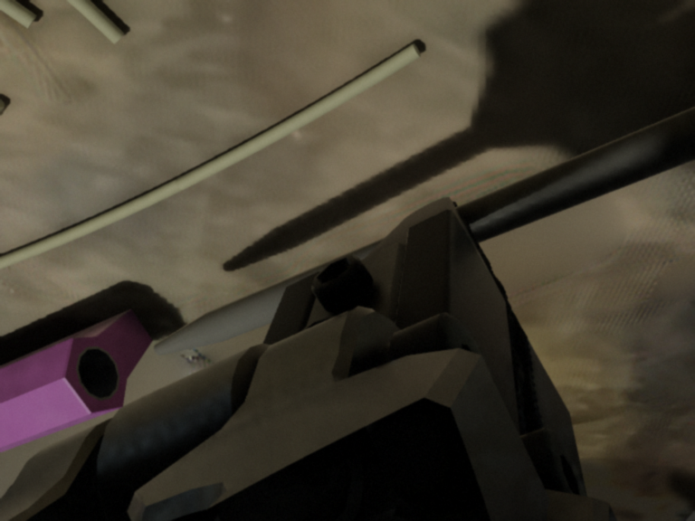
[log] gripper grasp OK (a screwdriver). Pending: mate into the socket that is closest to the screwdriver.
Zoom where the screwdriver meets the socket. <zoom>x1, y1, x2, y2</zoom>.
<zoom>30, 200, 310, 480</zoom>
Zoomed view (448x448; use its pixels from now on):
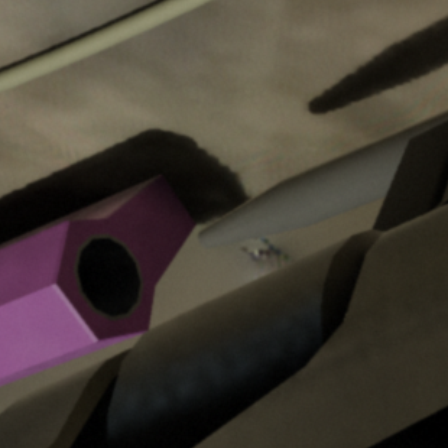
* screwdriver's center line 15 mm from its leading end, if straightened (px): (307, 198)
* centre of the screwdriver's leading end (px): (205, 238)
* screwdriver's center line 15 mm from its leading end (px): (296, 202)

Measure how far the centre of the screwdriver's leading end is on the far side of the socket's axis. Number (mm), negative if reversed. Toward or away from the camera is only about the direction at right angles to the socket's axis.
-3.0

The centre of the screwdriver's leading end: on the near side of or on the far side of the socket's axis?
near side
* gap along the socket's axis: 18.3 mm
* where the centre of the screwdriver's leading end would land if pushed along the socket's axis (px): (93, 283)
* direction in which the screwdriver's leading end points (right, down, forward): [-0.80, 0.33, 0.49]

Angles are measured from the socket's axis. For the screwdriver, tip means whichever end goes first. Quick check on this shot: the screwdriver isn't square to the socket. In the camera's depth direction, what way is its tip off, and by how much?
Away from the camera, 8°
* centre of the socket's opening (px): (109, 276)
